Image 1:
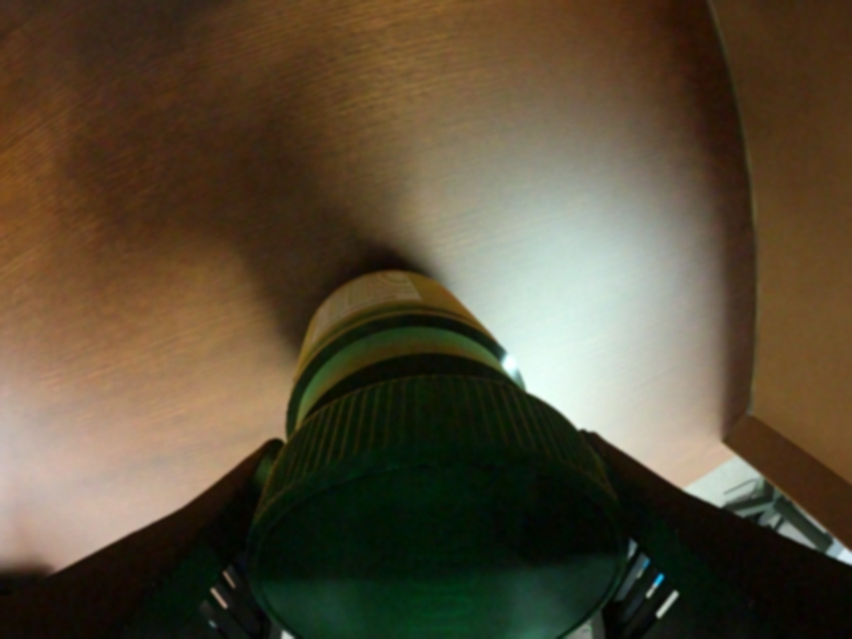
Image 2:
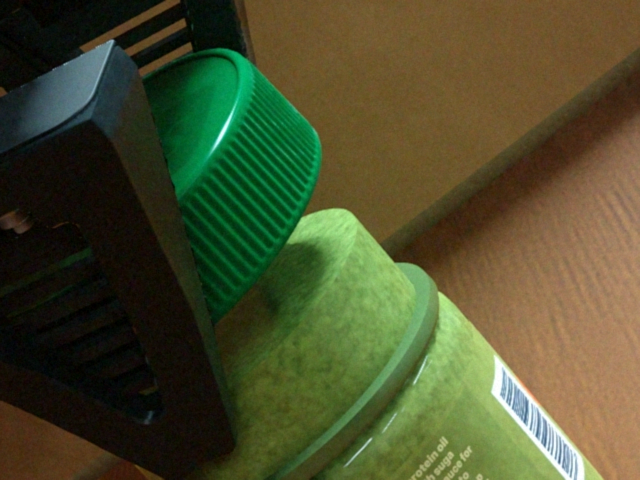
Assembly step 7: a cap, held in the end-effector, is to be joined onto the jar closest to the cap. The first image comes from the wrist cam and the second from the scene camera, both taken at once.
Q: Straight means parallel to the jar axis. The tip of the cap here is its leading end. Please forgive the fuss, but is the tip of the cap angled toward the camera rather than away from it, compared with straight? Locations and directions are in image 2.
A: No
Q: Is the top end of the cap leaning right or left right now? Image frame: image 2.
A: Left
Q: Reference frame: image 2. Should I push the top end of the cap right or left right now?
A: Right
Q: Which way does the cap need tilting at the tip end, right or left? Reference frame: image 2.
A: Left
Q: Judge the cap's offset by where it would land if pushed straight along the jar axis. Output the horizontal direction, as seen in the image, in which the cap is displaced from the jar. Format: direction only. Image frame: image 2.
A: right
